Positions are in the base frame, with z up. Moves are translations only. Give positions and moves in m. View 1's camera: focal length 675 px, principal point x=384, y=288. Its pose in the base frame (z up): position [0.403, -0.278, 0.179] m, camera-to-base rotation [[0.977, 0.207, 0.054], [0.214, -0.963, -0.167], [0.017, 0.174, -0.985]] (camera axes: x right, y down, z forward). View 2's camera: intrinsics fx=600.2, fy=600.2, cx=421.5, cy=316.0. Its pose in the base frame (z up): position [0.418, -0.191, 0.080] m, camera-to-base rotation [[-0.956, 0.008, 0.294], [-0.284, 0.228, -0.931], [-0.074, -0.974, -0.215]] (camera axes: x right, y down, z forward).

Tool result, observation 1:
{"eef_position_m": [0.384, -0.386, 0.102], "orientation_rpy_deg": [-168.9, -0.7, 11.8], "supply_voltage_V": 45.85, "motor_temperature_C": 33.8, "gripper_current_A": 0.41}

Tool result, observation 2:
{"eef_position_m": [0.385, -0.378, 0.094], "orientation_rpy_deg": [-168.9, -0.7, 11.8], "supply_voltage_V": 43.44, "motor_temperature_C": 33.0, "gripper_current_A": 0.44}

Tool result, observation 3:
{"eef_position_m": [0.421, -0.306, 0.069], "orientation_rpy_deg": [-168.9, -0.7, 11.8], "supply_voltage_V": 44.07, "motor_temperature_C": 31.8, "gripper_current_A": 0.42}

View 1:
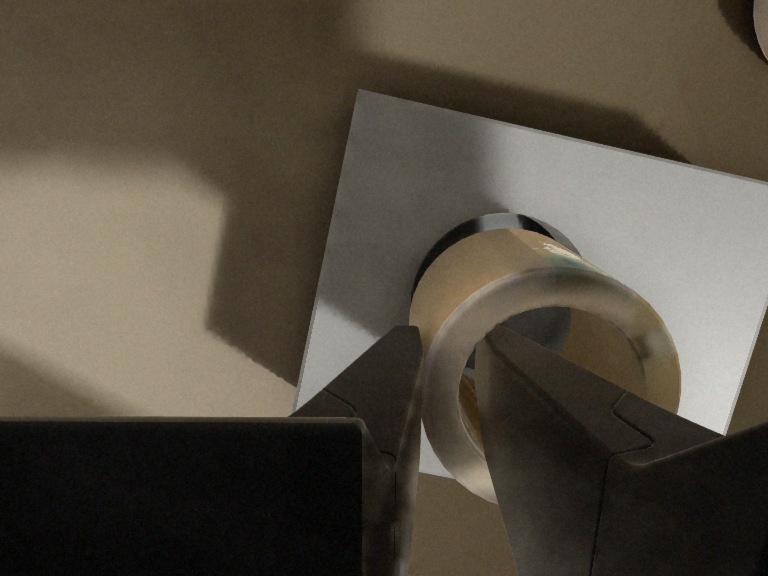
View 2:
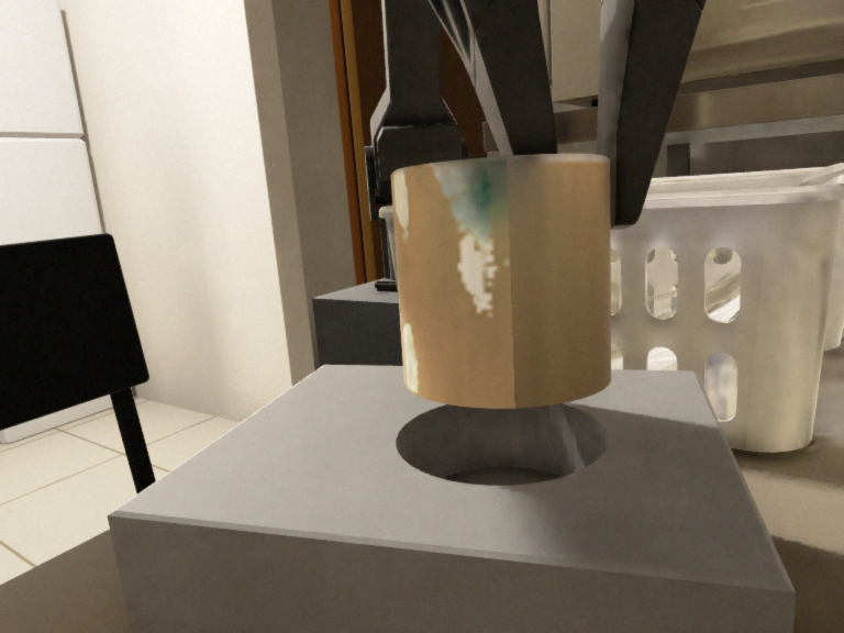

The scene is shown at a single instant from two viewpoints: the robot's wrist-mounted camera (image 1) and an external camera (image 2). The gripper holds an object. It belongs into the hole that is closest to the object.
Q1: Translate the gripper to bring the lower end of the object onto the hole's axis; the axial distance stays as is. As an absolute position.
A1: [0.422, -0.304, 0.069]
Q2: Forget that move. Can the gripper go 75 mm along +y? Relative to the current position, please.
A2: [0.000, 0.075, 0.000]
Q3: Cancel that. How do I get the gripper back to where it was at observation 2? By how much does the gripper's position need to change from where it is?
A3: [-0.036, -0.072, 0.025]
